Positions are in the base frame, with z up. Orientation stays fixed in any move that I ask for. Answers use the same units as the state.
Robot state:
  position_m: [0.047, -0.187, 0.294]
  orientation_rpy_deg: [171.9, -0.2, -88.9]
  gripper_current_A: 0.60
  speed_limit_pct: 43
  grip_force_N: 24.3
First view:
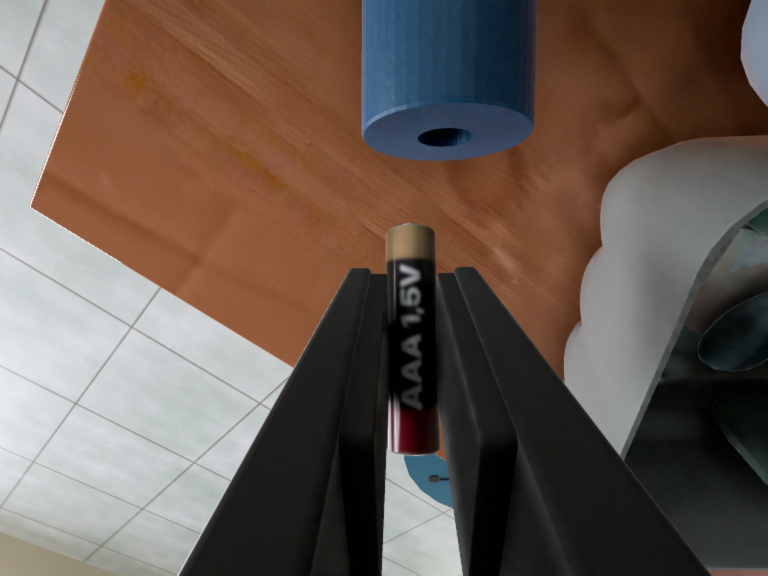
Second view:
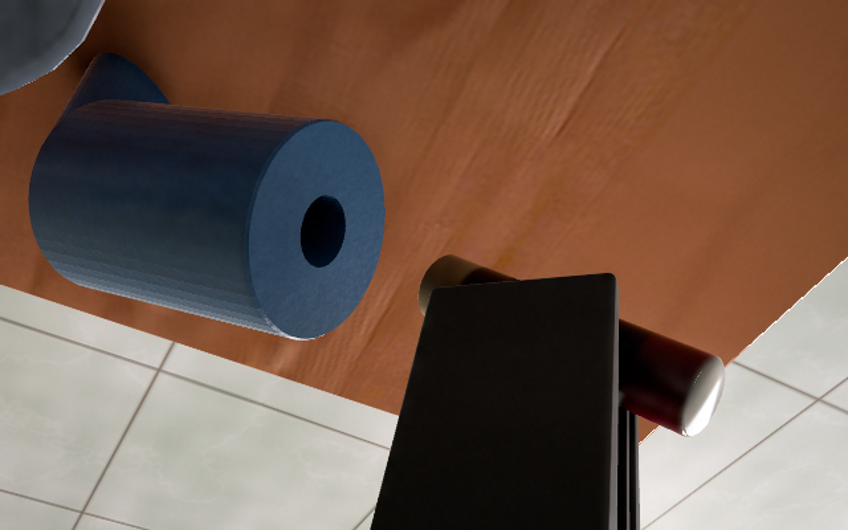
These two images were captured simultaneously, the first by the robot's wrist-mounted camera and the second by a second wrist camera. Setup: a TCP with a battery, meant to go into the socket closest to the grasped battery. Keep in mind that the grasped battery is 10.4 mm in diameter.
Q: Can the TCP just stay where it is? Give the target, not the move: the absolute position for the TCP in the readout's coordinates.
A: [0.047, -0.187, 0.294]
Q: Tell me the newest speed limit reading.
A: 43%
